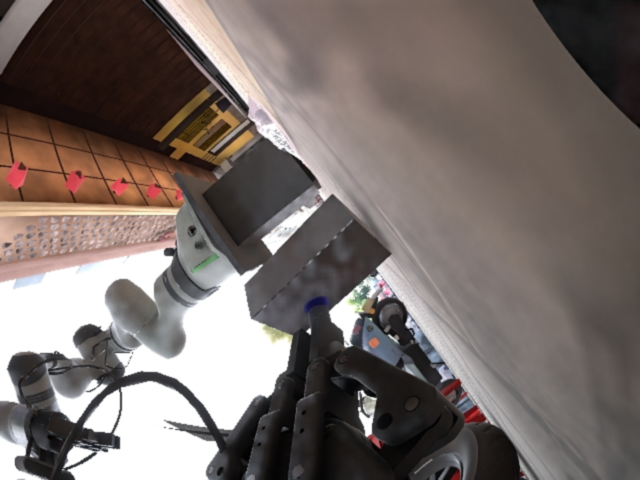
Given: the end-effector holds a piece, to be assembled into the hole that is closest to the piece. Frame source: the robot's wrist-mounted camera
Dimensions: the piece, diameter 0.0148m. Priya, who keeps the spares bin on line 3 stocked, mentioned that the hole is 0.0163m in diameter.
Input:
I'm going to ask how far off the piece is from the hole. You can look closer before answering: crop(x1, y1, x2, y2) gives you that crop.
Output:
crop(270, 250, 370, 350)
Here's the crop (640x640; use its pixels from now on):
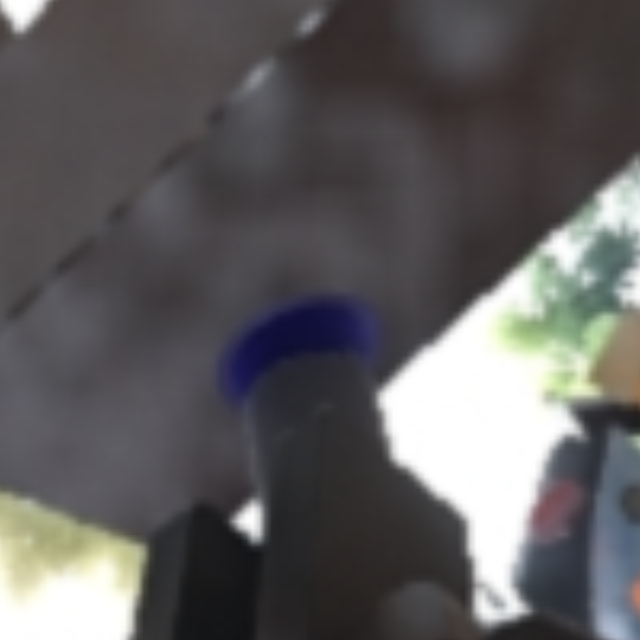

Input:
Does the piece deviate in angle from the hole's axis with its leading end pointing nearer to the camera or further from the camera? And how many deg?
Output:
4° further

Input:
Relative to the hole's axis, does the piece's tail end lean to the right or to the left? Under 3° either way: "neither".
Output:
left

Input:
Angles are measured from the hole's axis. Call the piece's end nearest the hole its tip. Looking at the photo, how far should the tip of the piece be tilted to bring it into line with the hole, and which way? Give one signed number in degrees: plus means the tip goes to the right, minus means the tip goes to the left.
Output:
-11°
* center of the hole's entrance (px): x=300, y=357
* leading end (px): x=310, y=385
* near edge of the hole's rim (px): x=280, y=313
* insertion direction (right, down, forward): [-0.32, -0.54, 0.78]
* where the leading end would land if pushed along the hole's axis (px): x=302, y=366
